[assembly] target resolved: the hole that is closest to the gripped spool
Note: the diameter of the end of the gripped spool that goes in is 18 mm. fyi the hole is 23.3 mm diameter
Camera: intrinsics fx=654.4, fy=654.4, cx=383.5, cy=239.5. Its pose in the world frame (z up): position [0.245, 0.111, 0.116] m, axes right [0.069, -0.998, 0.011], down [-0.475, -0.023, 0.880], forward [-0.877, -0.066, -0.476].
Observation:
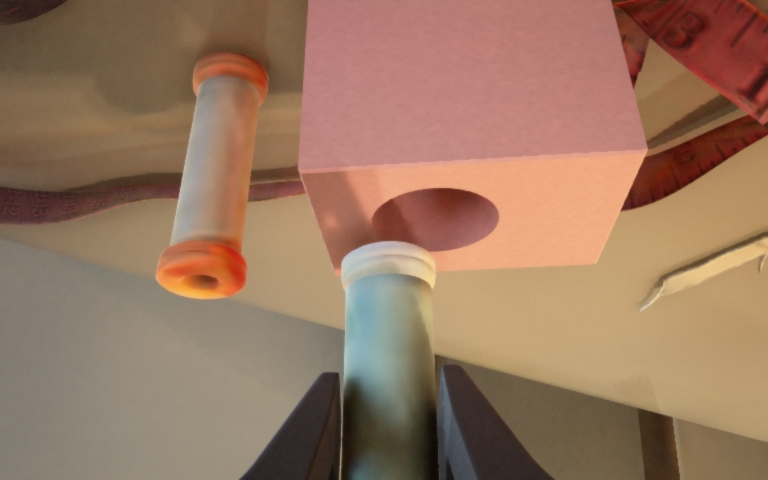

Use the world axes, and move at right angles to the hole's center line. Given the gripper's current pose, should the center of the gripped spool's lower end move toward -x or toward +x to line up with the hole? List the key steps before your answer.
Move to the right ≈ 9.0 mm, along [0.12, -0.99, 0.00]
Move further from the camera ≈ -9.1 mm, along [-0.99, -0.12, 0.00]
x: 9.0 × 0.12 + -9.1 × -0.99 = 10.1 mm
Final answer: +x
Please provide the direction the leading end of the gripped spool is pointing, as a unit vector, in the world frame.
[0.01, -0.01, -1.00]
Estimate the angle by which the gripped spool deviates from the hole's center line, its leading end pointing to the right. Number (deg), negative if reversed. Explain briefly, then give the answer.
Leading end at (388, 260)
30 mm back along its center line: (389, 416)
If it were straight, that would be at (390, 416)
The difference has a component of 1.5 px to the left
At about 5.81 px/mm, that's 1.5 / 5.81 = 0.3 mm
Its rear end leans asin(0.3 / 30) = 1° that way, so its leading end points to the right
Final answer: 1
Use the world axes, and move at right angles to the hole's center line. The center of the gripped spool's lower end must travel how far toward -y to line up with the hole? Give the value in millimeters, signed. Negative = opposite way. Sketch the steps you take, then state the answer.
Move to the right ≈ 9.0 mm, along [0.12, -0.99, 0.00]
Move further from the camera ≈ -9.1 mm, along [-0.99, -0.12, 0.00]
y: 9.0 × -0.99 + -9.1 × -0.12 = -7.8 mm
Final answer: 7.8
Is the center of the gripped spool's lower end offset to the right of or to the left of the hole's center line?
left
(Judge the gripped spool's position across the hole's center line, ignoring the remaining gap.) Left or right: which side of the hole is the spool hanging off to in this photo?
left
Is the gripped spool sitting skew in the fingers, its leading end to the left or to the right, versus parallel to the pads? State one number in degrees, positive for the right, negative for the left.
-1
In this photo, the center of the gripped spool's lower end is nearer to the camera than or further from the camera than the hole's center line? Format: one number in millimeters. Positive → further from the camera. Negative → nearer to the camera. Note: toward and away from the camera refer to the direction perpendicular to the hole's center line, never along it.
9.1
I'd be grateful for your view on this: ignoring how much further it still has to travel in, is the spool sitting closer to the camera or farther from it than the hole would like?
farther
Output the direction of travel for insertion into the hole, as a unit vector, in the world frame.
[0.00, 0.00, -1.00]
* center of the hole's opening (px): (434, 222)
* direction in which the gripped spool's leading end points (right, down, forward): [0.00, -0.88, 0.47]
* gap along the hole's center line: 2.8 mm
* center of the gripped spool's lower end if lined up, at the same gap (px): (435, 235)
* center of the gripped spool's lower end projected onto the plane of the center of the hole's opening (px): (388, 247)
